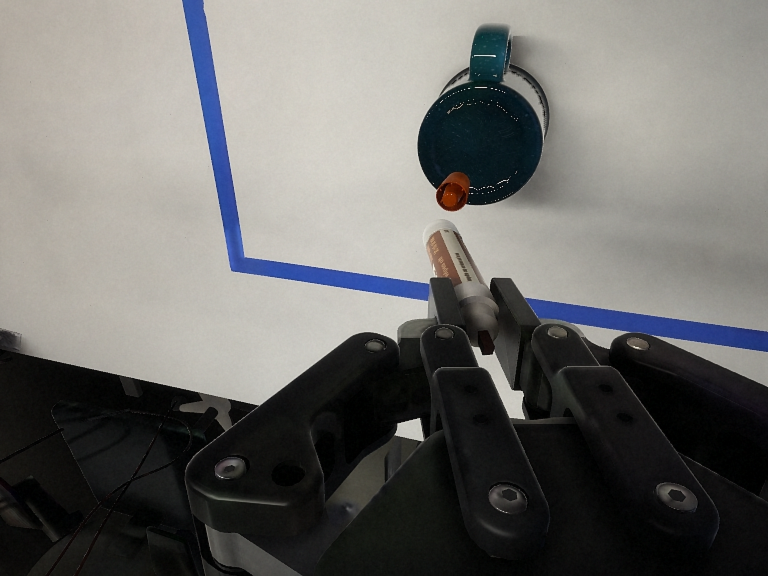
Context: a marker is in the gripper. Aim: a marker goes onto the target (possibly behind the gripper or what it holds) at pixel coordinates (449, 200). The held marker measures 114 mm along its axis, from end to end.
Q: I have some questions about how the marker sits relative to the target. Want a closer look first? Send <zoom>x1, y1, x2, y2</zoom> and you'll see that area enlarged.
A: <zoom>390, 160, 490, 260</zoom>
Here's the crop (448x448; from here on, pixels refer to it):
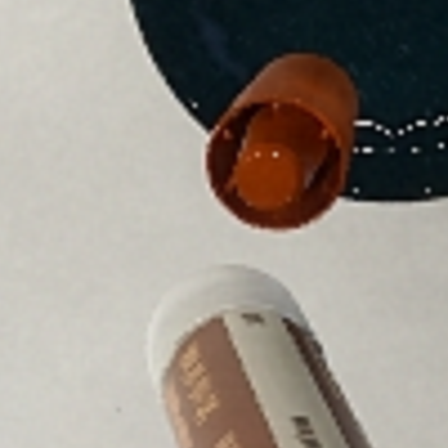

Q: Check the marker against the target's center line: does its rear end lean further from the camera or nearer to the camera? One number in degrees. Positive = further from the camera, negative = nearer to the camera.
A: -14

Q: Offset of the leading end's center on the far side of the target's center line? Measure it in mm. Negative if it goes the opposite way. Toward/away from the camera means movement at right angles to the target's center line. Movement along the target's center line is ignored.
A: 4.2

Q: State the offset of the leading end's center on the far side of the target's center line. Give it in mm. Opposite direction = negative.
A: 4.2

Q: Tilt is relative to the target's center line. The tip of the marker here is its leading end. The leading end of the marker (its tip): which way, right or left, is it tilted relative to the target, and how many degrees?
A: Left, 13°

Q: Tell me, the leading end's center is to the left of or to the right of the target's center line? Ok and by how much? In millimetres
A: right, 3.2 mm

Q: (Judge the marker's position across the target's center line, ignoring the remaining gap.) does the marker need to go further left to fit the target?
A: yes

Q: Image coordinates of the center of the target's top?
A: (268, 180)

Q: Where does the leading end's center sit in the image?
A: (225, 341)

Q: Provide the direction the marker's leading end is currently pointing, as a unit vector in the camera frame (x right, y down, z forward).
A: [-0.02, -0.39, 0.92]

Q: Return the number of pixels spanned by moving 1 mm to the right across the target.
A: 8.0

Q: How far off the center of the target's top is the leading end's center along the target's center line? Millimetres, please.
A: 37.3 mm

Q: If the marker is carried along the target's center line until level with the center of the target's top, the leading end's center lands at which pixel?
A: (278, 219)

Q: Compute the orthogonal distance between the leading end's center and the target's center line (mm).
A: 5.3 mm
